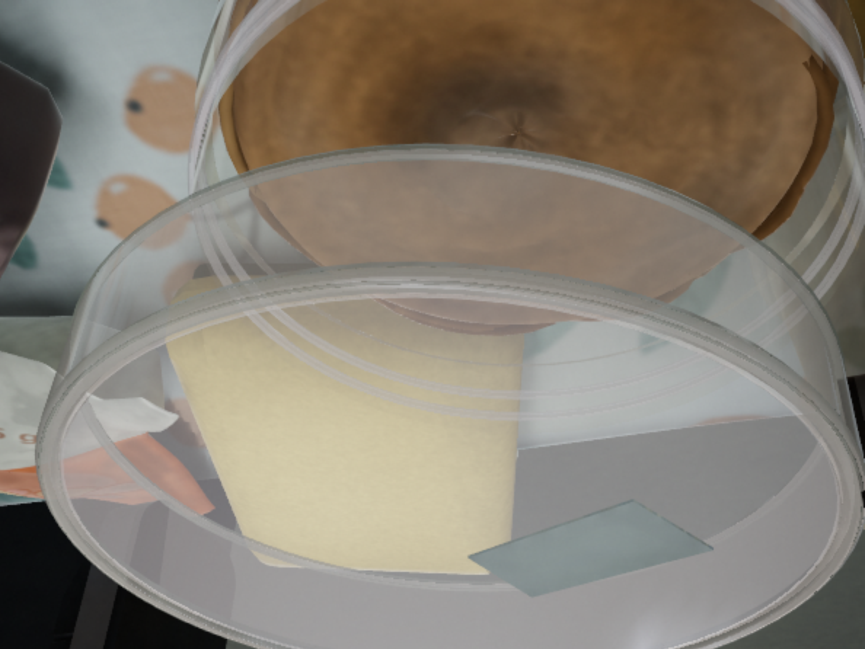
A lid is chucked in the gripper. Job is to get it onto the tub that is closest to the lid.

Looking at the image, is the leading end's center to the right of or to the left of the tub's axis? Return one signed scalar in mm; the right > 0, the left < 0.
-8.0
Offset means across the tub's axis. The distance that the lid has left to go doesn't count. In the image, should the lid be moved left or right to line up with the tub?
Right
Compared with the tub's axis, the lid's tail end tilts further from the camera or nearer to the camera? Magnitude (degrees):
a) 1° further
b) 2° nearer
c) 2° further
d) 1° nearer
c
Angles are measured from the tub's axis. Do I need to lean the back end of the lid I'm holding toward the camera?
Yes.
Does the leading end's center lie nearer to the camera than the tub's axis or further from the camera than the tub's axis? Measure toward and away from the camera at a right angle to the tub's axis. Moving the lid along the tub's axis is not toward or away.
further
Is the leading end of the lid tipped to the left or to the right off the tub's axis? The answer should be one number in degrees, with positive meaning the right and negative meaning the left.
0
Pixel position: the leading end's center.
(446, 423)
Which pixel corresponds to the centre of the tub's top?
(519, 230)
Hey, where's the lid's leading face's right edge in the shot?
(830, 437)
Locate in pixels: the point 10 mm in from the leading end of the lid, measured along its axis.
(442, 502)
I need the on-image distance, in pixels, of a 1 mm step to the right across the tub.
8.3
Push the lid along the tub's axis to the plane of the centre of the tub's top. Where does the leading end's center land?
(454, 266)
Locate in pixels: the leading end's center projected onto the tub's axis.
(520, 390)
